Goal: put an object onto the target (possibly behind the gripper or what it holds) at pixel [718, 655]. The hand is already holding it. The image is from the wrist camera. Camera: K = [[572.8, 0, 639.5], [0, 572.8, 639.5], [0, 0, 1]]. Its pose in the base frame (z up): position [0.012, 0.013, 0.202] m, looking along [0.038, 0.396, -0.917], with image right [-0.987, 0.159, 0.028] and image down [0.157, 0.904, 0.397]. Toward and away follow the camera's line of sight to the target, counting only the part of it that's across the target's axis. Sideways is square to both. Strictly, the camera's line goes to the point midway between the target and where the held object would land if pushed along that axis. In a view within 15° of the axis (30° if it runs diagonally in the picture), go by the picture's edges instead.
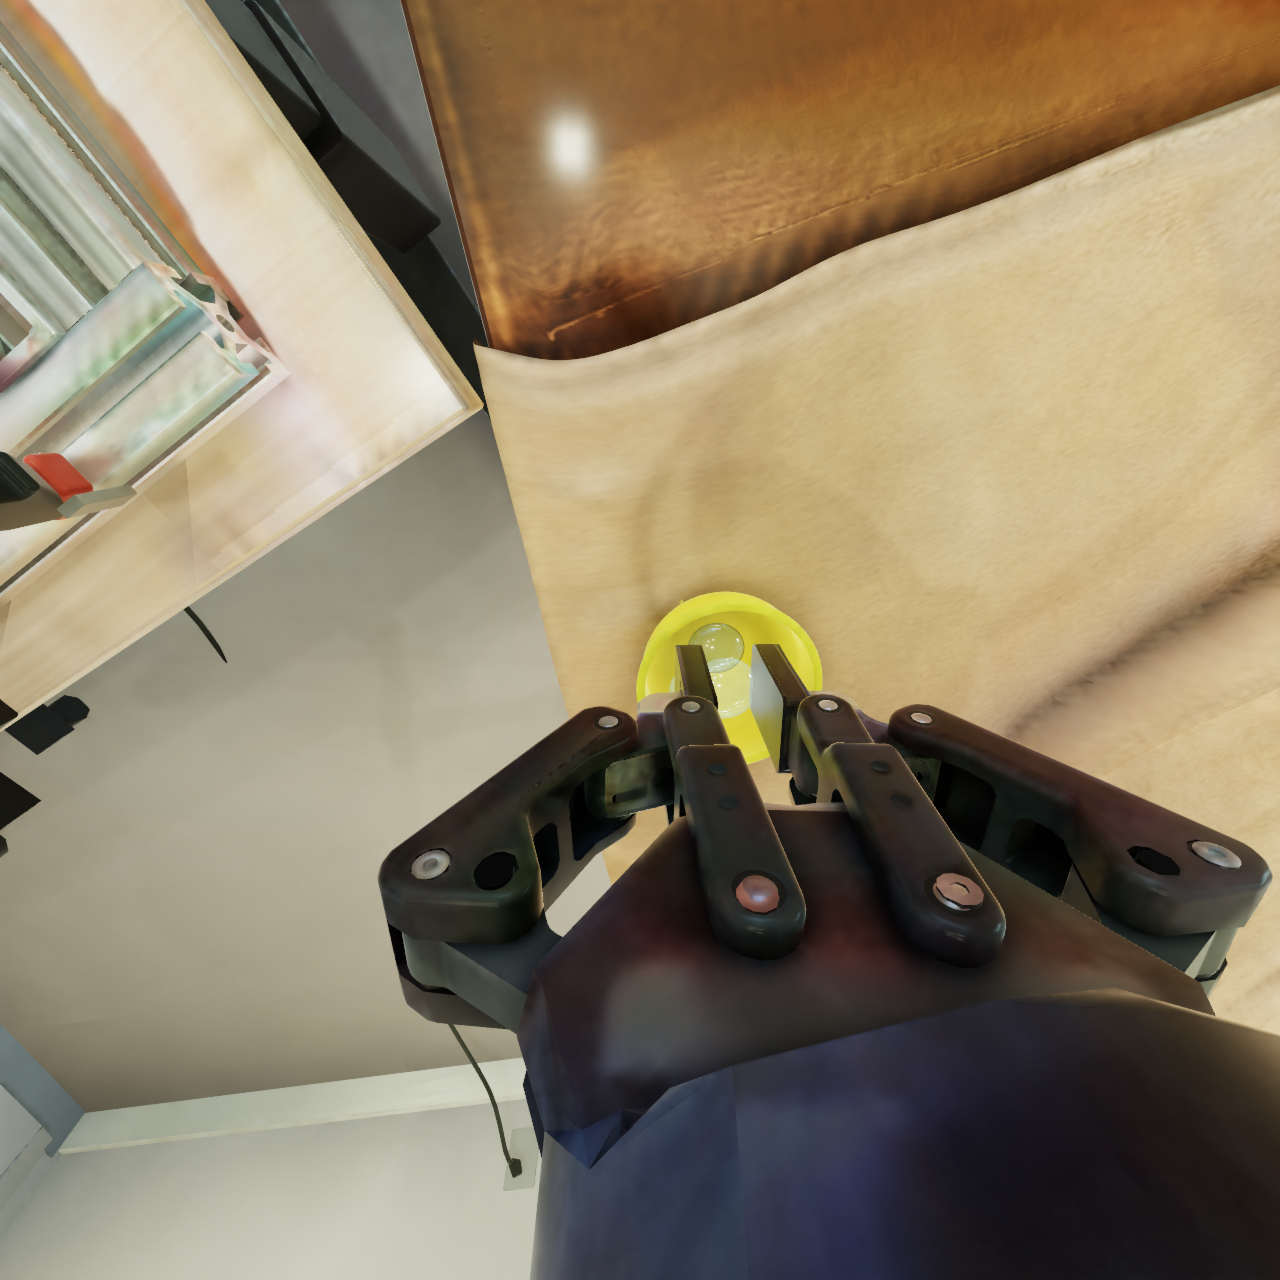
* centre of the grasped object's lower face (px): (723, 684)
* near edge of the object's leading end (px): (713, 657)
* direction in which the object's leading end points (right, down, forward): [-0.03, -0.40, 0.92]
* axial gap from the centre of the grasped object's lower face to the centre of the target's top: 25.6 mm
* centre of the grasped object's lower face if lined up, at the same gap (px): (731, 690)
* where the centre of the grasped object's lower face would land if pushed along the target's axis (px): (711, 650)
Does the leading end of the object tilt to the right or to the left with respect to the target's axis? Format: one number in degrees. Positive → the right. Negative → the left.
0
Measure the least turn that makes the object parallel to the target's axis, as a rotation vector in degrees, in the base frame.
[0, 0, 0]
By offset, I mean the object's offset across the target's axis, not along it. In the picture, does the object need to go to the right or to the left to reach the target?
It needs to go to the right.
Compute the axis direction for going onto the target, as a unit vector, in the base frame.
[0.00, 0.00, -1.00]
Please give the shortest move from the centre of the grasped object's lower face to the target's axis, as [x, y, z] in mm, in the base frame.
[-2.3, 2.4, 0.0]
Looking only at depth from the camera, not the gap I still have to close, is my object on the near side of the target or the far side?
It's on the near side.
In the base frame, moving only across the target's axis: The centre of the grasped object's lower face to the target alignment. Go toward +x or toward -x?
-x
